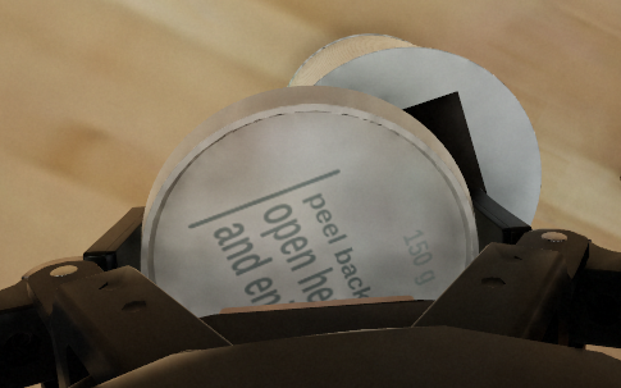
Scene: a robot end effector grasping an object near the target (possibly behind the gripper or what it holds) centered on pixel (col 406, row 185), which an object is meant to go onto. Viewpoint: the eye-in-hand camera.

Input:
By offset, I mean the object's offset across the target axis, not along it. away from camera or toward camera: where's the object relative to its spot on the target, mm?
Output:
away from camera, 0.8 mm
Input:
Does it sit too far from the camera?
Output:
Yes.
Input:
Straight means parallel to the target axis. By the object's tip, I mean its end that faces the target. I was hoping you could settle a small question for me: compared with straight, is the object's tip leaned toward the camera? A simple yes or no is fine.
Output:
Yes
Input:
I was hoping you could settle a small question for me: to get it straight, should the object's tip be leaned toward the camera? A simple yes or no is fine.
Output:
No
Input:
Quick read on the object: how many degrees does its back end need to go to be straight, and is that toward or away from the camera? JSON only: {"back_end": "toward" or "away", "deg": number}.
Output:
{"back_end": "toward", "deg": 4}
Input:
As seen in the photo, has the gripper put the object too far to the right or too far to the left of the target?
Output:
It has put it too far to the left.
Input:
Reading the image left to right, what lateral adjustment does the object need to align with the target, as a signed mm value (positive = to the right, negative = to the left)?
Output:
+28.0 mm
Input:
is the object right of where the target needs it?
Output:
no
